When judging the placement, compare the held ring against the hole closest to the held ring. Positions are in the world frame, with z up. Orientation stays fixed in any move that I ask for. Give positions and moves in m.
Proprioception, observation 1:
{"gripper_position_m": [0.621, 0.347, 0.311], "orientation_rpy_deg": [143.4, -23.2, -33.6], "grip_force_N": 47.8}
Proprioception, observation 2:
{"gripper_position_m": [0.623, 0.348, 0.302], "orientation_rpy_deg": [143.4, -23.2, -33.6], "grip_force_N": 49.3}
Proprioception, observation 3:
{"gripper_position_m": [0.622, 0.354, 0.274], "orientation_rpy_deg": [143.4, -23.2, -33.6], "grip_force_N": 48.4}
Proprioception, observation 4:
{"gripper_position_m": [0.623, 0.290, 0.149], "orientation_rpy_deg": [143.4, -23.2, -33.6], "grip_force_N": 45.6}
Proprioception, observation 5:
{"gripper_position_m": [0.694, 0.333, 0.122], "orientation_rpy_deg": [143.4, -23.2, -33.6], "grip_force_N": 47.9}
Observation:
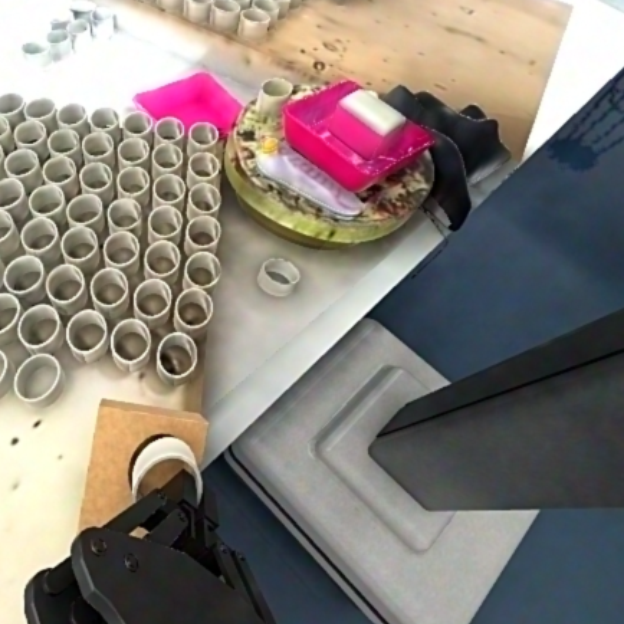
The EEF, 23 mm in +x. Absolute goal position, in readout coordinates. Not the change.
[0.717, 0.333, 0.122]
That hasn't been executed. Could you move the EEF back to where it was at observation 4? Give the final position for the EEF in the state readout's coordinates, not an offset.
[0.623, 0.290, 0.149]
